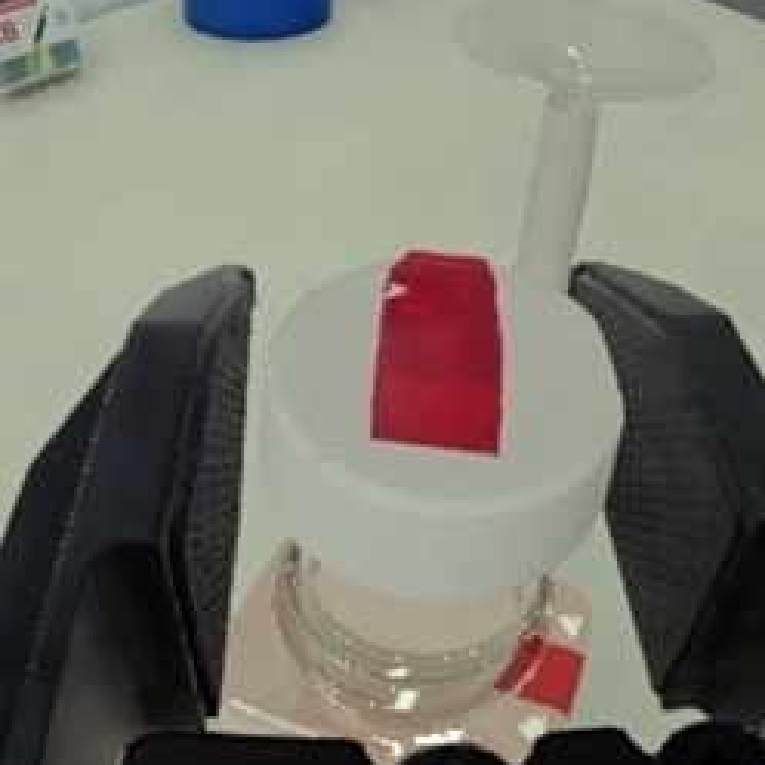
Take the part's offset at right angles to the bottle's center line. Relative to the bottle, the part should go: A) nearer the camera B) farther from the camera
B
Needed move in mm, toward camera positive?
-1.7 mm
